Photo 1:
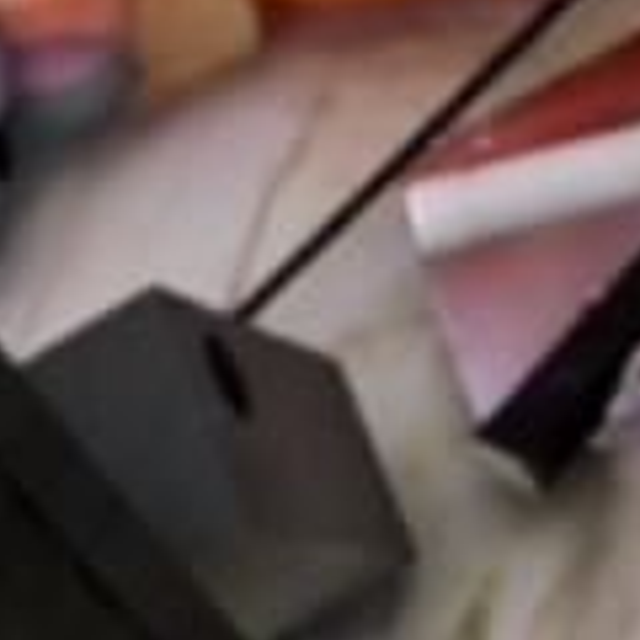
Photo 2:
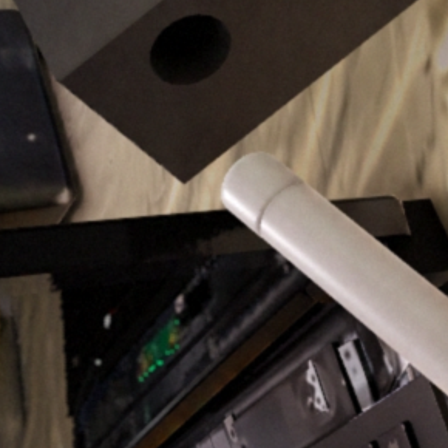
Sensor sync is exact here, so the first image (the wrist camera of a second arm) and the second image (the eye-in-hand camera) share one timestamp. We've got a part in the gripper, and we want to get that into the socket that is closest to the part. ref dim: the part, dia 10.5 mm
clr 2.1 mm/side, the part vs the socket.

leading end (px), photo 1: [411, 222]
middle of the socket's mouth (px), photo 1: [228, 377]
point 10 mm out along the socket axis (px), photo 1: [284, 345]
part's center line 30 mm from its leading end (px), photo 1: [603, 171]
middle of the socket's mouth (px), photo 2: [191, 50]
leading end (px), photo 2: [242, 176]
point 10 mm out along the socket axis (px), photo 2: [214, 85]
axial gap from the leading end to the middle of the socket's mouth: 35.6 mm
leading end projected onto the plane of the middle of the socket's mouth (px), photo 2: [156, 40]
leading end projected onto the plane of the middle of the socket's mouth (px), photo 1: [207, 335]
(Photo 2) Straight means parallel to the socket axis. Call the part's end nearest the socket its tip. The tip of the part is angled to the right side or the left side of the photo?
It is angled to the left side.
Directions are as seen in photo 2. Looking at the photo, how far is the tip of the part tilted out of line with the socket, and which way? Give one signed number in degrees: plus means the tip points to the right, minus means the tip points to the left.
-15°
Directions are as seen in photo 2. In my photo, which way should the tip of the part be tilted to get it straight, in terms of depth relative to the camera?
Away from the camera
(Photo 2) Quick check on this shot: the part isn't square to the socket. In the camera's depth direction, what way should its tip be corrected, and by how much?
Away from the camera, 7°
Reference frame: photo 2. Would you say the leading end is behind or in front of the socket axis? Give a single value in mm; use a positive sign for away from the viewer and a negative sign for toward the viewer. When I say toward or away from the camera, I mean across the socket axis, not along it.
-5.8
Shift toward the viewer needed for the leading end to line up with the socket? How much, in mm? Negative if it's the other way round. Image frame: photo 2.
-5.8
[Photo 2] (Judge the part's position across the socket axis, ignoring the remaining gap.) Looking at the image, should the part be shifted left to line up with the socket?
No
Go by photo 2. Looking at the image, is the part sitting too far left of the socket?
Yes
